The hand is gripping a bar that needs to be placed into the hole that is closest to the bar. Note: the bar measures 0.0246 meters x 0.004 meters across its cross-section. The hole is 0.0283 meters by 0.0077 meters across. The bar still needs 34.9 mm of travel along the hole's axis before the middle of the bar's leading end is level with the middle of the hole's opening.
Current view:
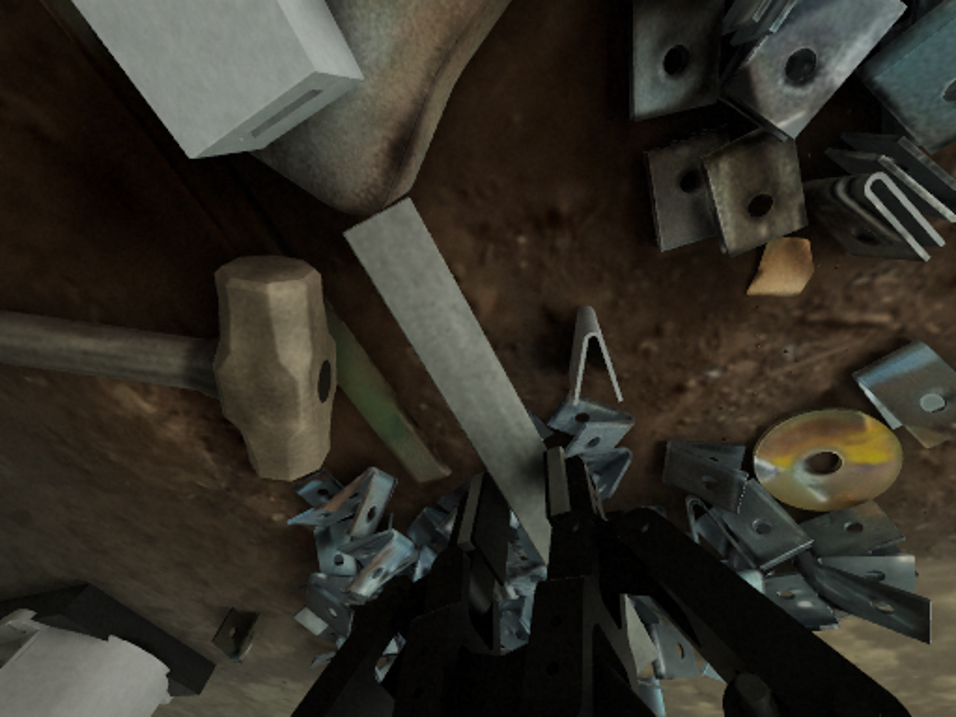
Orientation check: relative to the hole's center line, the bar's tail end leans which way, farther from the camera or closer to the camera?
Closer
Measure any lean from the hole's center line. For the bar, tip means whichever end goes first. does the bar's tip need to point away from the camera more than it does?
no
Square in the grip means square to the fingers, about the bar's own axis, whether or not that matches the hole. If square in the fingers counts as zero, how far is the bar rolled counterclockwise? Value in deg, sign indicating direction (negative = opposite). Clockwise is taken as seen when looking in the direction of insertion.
-24
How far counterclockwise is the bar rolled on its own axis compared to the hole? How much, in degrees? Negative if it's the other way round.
-27
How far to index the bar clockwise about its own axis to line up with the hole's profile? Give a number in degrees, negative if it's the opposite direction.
-27
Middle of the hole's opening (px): [279, 116]
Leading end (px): [375, 214]
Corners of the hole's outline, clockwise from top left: [237, 141], [311, 89], [323, 90], [252, 139]
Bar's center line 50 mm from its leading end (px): [451, 345]
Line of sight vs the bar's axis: 82°
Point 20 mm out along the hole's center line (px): [322, 184]
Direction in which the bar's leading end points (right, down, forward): [-0.47, -0.84, -0.28]
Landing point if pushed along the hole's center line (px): [308, 99]
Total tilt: 10°
